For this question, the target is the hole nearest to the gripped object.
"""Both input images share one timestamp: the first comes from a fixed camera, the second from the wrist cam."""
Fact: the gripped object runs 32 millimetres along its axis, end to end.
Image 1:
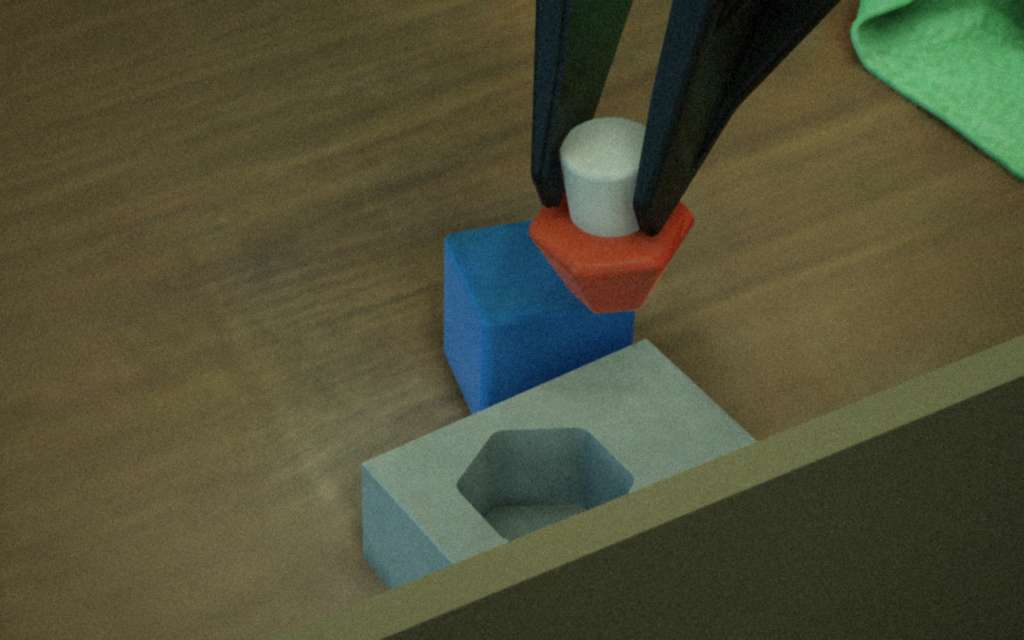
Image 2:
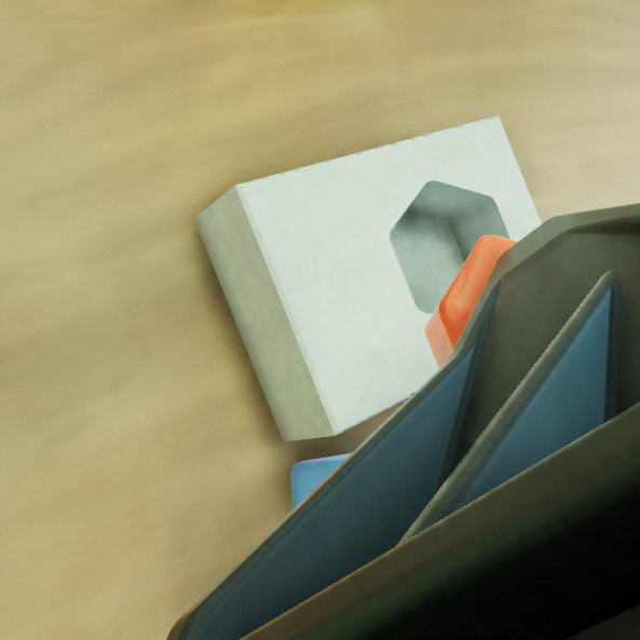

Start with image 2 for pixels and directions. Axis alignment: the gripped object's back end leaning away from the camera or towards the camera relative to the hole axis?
away

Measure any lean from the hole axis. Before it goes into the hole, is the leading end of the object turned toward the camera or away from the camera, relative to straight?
toward

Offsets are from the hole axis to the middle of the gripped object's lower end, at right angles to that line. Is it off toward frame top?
No

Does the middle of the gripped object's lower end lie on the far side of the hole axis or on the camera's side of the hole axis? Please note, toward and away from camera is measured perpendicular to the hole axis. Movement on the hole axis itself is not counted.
camera's side

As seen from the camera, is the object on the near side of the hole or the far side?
near
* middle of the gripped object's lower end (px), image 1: (613, 287)
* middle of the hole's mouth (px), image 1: (545, 482)
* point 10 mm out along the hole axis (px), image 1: (547, 441)
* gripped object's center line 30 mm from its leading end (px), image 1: (609, 155)
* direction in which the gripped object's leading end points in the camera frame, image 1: [0.05, 0.74, 0.67]
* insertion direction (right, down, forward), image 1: [-0.02, 0.76, 0.65]
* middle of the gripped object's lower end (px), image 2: (462, 337)
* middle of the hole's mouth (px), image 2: (458, 251)
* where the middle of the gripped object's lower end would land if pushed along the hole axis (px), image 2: (390, 355)
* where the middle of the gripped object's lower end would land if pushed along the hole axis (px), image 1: (607, 392)

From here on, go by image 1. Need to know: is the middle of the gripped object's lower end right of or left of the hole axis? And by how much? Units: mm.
right, 10.2 mm

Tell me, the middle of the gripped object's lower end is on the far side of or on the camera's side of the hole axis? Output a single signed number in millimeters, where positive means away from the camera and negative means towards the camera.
24.8

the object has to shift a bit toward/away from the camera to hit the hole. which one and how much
toward, 24.8 mm
